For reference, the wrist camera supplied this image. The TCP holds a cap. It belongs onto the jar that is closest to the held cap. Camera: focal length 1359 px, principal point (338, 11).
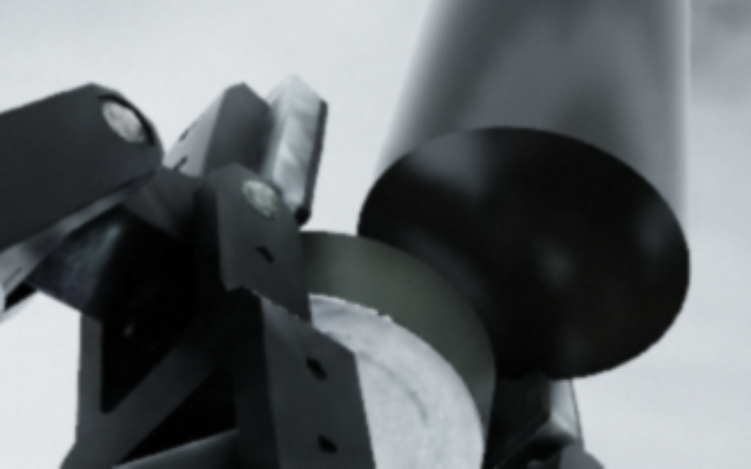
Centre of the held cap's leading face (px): (338, 356)
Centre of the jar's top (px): (518, 262)
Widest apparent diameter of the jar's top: 336 px
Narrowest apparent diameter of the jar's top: 248 px
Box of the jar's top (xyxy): [357, 129, 688, 380]
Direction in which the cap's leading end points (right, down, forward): [0.20, -0.48, 0.85]
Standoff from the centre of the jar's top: 3.0 mm
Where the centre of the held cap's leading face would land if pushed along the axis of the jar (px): (343, 339)
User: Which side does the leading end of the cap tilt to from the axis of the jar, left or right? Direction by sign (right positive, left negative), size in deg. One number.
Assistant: 0
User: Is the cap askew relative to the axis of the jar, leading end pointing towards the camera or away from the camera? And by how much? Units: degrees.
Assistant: 3° away
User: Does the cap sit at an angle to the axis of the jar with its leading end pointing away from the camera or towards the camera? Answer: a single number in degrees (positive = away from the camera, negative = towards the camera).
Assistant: 3
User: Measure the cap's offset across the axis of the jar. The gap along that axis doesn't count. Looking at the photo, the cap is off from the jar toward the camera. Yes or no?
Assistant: No
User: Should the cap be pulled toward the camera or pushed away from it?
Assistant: pulled
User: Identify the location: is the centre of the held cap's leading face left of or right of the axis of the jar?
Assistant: Left
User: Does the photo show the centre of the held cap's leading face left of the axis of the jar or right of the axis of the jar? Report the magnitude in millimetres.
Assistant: 19.3 mm left
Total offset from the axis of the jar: 28.0 mm
